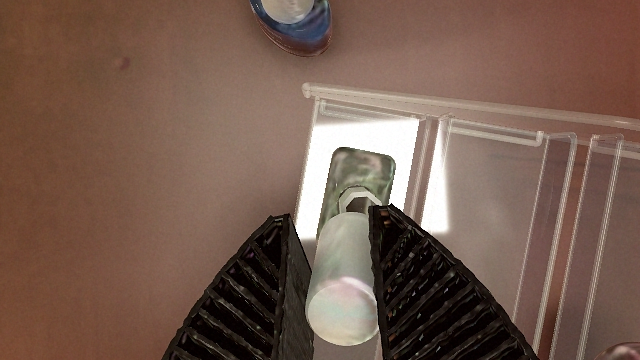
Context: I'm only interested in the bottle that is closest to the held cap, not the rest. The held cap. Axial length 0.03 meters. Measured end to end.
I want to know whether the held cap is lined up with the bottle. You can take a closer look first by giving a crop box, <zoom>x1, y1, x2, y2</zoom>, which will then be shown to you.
<zoom>250, 120, 460, 330</zoom>
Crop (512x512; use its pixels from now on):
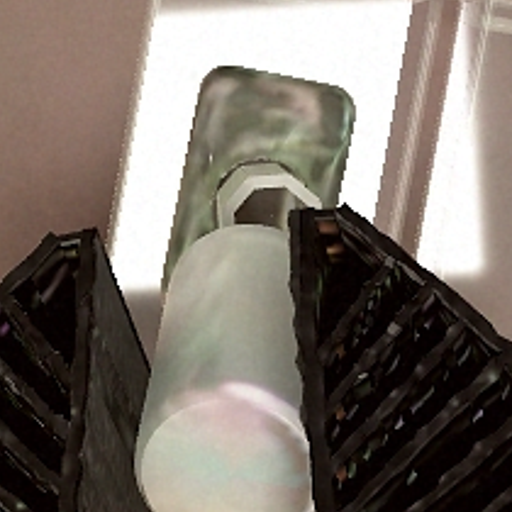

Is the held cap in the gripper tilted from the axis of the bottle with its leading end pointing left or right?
Right

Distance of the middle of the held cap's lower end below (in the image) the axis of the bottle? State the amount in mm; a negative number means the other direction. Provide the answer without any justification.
4.7

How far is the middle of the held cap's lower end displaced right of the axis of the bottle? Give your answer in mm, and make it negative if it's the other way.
-3.8

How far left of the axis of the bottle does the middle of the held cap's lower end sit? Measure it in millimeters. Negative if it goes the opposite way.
3.8

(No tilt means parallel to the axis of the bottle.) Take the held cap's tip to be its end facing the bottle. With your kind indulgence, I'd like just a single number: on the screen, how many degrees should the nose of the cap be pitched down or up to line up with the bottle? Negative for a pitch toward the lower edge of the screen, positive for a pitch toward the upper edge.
-21°
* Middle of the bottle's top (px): (272, 224)
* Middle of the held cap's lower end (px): (250, 299)
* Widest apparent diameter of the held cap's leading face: 167 px
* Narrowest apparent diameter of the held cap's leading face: 146 px
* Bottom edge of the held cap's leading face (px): (252, 372)
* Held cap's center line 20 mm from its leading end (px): (237, 410)
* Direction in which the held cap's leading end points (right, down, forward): [0.10, -0.39, 0.91]

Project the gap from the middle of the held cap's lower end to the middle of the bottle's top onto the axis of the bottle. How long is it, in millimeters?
Unclear from nearly end-on: probably 26 to 46 mm. A look from the side would help.
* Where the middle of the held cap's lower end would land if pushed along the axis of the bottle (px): (239, 265)
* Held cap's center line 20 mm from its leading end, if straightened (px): (261, 329)
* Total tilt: 22°
